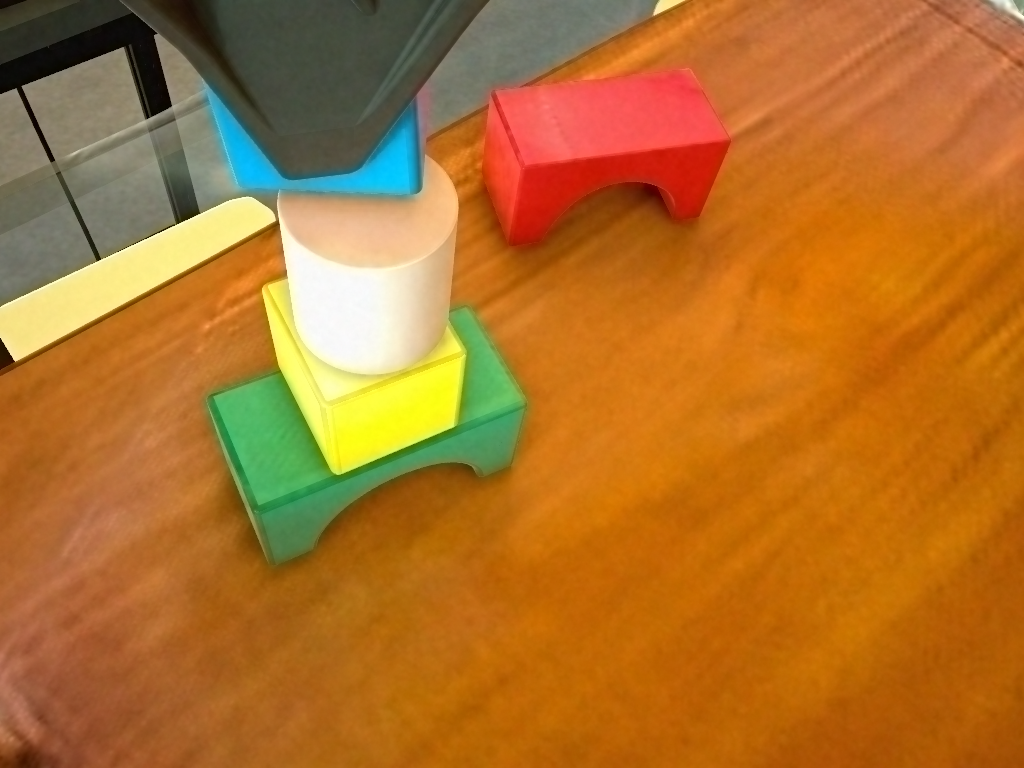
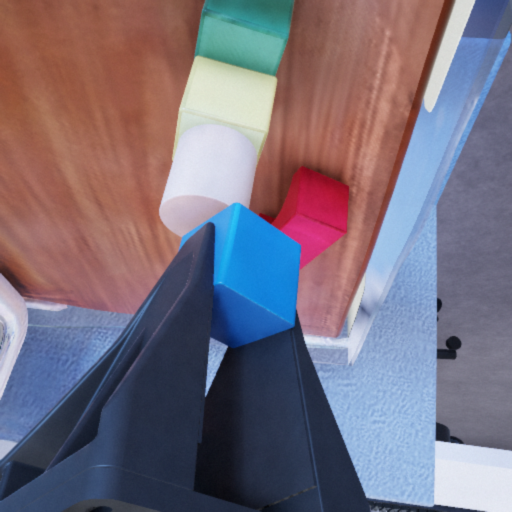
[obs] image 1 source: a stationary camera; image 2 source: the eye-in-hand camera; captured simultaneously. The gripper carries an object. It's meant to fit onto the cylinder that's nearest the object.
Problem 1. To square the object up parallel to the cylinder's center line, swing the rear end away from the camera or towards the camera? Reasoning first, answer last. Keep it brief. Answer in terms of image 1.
Leading end at [338, 124]
10 mm back along its center line: [329, 76]
If it were straight, that would be at [334, 74]
The difference has a component of 1.6 px towards the camera
At about 4.39 px/mm, that's 1.6 / 4.39 = 0.4 mm
Its rear end leans asin(0.4 / 10) = 2° that way, so its leading end points away from the camera
=> away
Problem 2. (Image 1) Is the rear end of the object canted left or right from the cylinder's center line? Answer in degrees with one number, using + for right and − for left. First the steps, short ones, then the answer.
Leading end at [338, 124]
10 mm back along its center line: [329, 76]
If it were straight, that would be at [334, 74]
The difference has a component of 5.0 px left
At about 6.65 px/mm, that's 5.0 / 6.65 = 0.8 mm
Its rear end leans asin(0.8 / 10) = 5° that way, so its leading end points right
=> -5
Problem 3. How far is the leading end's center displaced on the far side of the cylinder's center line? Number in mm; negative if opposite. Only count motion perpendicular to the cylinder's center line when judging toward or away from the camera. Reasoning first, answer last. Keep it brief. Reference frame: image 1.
Image 1: leading end at [338, 124], cylinder at [369, 199]
Image 2: leading end at [241, 241], cylinder at [202, 221]
Let g be the gap along the axis, d the offset away from image 1's camera, and s the offset to the right in image 1
s ≈ -4.4 mm
In image 1 it looks 11.9 mm out along the axis: 0.69 g + 0.73 d + 0.02 s = 11.9
In image 2 it looks 13.9 mm across the axis (right is positive): 0.93 d - 0.38 s = 13.9
Solving: g = 3.5 mm, d = 13.1 mm
=> 13.1
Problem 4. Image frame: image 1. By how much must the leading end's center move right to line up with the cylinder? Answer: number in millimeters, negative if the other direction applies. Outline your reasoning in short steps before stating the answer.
Leading end at [338, 124], cylinder at [369, 199]
Gap along the axis ≈ 3.4 mm
Pushed straight on, it lands at [339, 140]
Its miss has a component of 27.3 px left
Scale that way ≈ 6.24 px/mm
Offset = 27.3 / 6.24 = 4.4 mm
=> 4.4
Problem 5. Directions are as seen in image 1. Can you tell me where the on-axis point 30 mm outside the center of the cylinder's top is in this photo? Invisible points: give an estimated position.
[364, 39]
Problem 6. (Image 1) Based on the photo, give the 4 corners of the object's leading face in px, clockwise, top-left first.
[261, 59], [432, 66], [422, 196], [233, 189]
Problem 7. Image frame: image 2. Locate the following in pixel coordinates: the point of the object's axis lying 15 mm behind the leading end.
[234, 279]
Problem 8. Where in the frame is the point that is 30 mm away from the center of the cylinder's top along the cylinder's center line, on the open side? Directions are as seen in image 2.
[182, 304]
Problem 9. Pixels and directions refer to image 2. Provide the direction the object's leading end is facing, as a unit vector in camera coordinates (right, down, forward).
[0.12, -0.81, 0.57]
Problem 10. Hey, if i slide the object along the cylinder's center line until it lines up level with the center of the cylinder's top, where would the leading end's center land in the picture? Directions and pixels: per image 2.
[242, 232]
